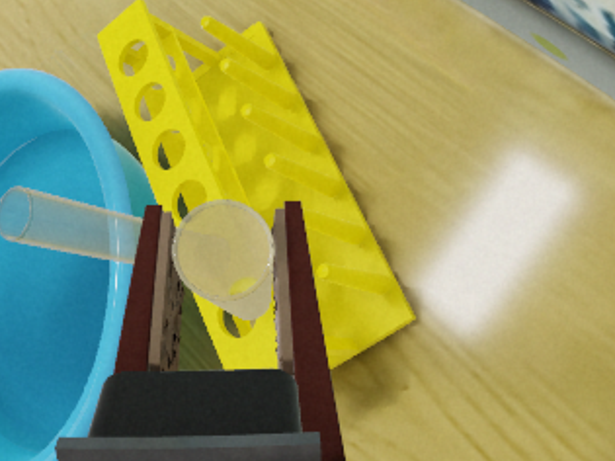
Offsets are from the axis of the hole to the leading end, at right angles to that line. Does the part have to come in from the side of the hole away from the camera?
No

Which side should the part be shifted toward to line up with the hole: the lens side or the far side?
the far side

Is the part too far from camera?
No

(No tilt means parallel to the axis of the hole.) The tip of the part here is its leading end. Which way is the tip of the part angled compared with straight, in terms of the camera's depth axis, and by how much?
Away from the camera, 31°

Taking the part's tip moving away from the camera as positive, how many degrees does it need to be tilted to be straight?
-31°

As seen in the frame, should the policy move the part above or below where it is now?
Below
